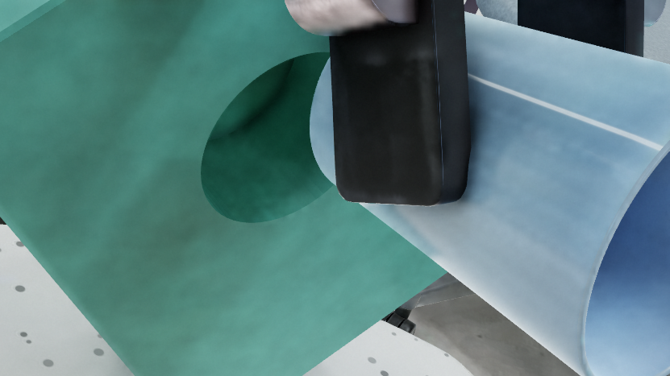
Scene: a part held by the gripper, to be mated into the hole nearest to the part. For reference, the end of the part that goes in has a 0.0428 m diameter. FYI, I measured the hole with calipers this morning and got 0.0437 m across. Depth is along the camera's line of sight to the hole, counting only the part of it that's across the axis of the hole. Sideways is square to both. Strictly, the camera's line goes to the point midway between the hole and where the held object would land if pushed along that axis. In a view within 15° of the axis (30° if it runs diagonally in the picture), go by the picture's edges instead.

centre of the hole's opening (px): [291, 141]
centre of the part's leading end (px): [386, 97]
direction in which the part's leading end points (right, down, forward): [-0.58, -0.42, 0.70]
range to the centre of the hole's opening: 21.5 cm
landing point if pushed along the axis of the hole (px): [328, 45]
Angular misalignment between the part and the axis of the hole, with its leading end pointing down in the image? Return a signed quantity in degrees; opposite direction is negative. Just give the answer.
11
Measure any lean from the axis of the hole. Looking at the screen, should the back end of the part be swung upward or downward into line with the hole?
downward
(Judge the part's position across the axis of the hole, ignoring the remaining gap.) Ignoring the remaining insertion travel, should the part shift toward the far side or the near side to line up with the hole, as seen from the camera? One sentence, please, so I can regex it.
It should shift toward the far side.
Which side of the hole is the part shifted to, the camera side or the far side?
The camera side, 12.8 mm.
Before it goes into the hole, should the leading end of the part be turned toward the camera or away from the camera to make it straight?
toward
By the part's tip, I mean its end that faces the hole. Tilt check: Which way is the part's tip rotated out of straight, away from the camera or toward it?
The tip is rotated 6° away from the camera.
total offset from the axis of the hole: 0.0234 m
